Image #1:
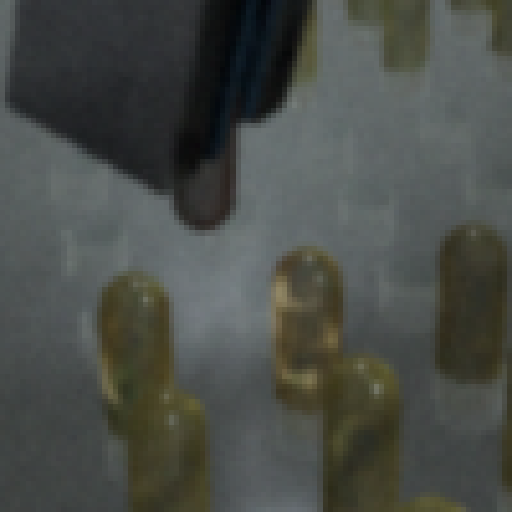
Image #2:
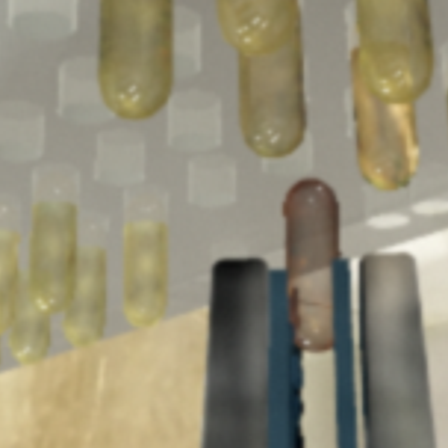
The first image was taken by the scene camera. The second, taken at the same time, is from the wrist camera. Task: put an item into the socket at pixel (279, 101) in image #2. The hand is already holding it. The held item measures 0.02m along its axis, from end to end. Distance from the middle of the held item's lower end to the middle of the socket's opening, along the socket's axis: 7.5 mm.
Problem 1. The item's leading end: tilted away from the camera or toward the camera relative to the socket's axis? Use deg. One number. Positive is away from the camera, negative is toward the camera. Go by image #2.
+4
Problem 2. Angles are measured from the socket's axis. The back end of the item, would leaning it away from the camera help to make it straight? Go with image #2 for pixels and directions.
Yes
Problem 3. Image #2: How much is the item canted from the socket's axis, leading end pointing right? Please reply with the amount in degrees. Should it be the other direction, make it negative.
0
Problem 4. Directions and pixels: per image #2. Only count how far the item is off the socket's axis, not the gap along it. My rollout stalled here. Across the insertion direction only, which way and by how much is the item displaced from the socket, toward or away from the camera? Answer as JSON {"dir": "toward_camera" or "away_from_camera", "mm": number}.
{"dir": "away_from_camera", "mm": 5}
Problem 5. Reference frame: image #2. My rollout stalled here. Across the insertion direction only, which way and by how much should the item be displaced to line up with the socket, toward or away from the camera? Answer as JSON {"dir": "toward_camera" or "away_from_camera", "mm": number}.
{"dir": "toward_camera", "mm": 5}
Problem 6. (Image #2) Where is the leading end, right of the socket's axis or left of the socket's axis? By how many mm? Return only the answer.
right, 3 mm
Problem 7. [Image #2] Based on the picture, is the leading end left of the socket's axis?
no
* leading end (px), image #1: (203, 225)
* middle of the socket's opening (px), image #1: (266, 291)
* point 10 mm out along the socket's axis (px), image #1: (265, 205)
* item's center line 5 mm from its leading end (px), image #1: (204, 182)
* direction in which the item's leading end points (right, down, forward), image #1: [-0.03, 0.92, 0.39]
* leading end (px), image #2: (309, 180)
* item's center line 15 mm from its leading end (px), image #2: (315, 310)
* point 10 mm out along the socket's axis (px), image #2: (283, 187)
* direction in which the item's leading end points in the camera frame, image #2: [-0.03, -0.87, 0.49]
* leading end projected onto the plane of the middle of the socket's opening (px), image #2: (306, 119)
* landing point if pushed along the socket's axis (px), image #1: (205, 289)
